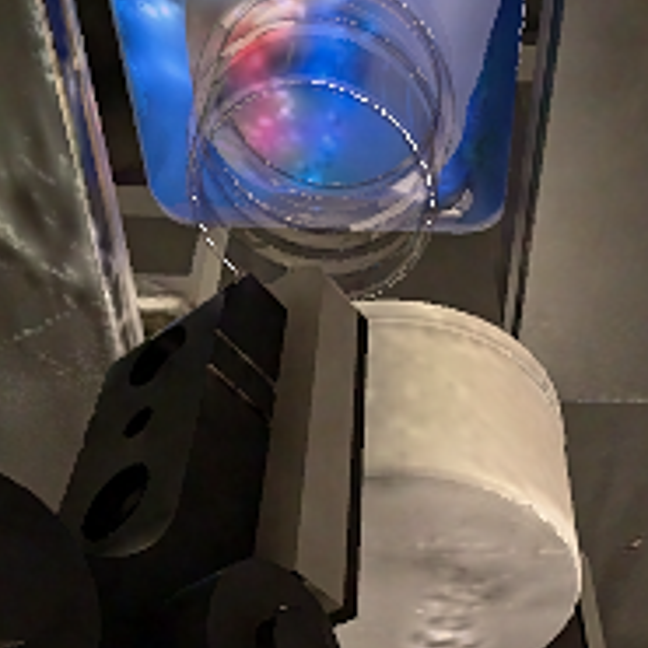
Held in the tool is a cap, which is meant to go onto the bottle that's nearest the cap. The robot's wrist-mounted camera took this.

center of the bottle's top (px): (314, 205)
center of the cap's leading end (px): (388, 439)
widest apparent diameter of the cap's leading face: 348 px
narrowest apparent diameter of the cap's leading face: 245 px
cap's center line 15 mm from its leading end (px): (389, 539)
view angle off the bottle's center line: 31°

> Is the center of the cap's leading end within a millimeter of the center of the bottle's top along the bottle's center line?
no
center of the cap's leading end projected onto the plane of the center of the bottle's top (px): (386, 280)

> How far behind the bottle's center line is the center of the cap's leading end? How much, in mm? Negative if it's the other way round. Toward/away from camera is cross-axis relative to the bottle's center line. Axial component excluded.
+11.4

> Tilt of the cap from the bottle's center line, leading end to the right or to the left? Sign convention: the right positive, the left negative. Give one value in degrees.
0
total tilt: 1°
